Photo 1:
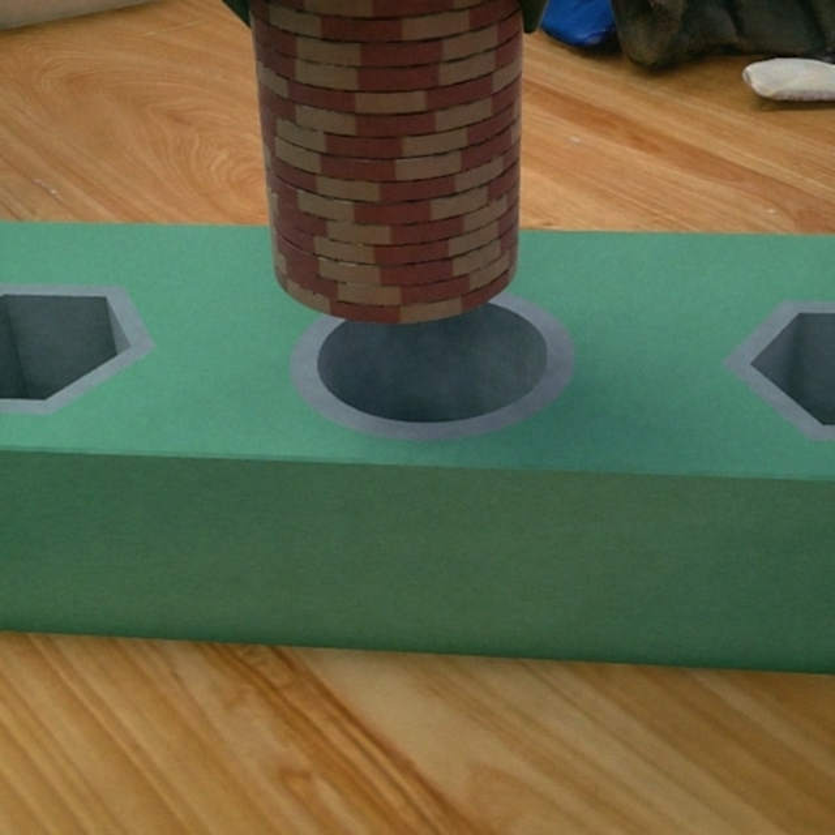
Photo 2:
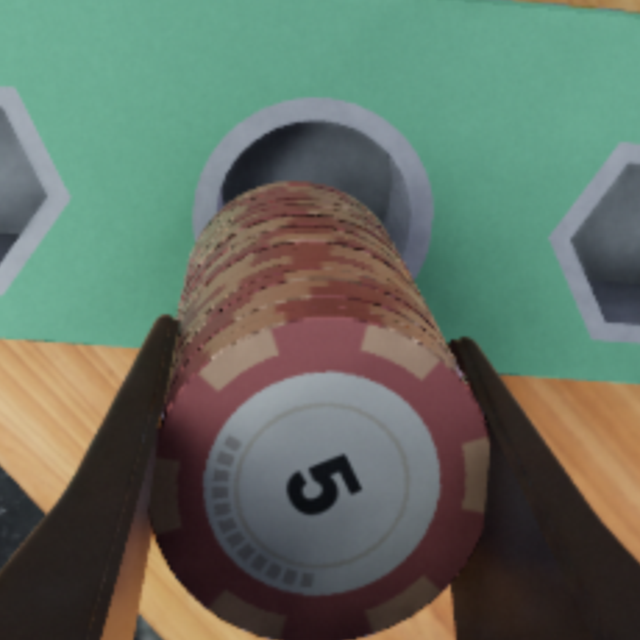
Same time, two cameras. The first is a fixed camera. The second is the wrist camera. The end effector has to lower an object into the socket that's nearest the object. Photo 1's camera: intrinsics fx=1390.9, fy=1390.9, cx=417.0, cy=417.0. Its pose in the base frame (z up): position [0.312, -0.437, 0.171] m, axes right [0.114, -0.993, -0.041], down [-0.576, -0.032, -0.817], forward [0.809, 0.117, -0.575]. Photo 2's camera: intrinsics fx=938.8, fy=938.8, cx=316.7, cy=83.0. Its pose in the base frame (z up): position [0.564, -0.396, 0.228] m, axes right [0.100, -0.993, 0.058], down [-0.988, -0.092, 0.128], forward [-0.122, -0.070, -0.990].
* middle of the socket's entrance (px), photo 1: (432, 355)
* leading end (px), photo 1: (396, 261)
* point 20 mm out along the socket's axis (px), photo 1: (428, 253)
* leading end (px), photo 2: (293, 286)
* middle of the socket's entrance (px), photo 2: (314, 218)
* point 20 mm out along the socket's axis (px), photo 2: (319, 247)
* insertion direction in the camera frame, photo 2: [-0.06, -0.13, 0.99]
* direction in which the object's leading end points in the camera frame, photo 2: [-0.07, -0.12, 0.99]
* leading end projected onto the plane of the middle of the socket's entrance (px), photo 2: (290, 249)
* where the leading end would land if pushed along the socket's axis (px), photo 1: (403, 376)
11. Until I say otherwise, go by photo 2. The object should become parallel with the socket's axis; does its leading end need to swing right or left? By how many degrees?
right, 1°
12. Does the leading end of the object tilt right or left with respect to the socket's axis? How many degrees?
left, 1°
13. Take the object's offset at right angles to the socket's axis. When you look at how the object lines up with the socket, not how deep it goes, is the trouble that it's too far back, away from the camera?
Yes
